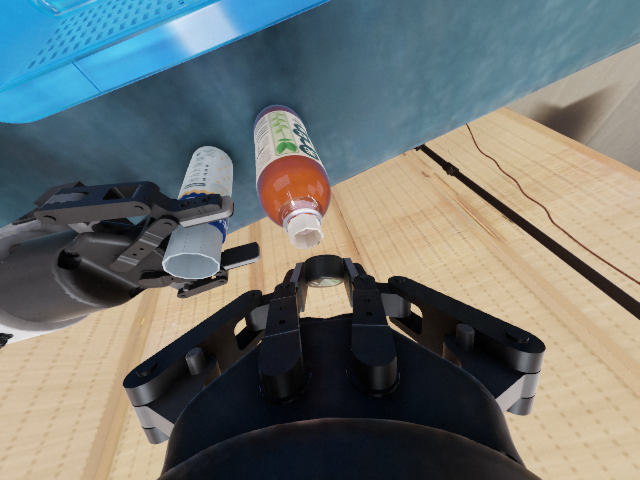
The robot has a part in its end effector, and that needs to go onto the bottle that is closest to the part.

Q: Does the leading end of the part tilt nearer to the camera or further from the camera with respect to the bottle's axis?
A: Nearer
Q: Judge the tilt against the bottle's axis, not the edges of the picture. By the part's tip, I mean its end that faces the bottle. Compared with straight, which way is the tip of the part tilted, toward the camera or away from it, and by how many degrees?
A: Toward the camera, 9.3°
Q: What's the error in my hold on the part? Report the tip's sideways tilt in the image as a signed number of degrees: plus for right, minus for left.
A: 10.0°
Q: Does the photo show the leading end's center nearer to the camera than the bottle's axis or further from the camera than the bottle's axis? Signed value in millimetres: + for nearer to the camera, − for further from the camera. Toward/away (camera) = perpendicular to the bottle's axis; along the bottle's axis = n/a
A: -19.2
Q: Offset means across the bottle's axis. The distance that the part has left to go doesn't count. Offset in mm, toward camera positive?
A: -19.2 mm
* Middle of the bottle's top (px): x=307, y=239
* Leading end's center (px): x=323, y=261
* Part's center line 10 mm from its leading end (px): x=324, y=274
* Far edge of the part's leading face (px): x=325, y=268
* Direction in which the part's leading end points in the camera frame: [-0.09, -0.88, 0.46]
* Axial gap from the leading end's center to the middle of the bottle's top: 11.2 mm
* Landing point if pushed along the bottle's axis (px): x=319, y=250
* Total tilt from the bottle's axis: 13.6 deg
